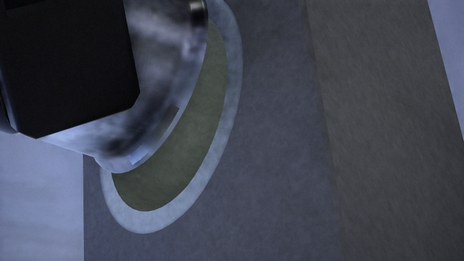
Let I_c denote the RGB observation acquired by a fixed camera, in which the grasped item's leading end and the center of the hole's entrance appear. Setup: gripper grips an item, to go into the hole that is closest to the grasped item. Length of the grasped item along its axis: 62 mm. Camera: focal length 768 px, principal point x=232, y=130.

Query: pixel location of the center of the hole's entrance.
x=162, y=110
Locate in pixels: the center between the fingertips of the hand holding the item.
x=41, y=91
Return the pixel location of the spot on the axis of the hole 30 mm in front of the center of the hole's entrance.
x=25, y=74
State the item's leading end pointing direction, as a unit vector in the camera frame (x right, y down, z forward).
[0.79, 0.27, 0.56]
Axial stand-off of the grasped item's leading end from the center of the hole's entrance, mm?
5.4 mm
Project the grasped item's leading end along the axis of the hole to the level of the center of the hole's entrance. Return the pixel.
x=168, y=81
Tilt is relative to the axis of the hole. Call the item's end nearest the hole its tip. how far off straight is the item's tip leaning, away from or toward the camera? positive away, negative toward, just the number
-2°
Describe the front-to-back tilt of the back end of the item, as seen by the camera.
Leaning away from the camera
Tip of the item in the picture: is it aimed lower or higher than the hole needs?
lower
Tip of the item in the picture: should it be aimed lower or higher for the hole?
higher
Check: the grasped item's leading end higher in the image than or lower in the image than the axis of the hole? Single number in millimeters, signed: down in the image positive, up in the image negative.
-6.0
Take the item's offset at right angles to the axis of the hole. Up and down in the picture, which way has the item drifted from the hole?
Up
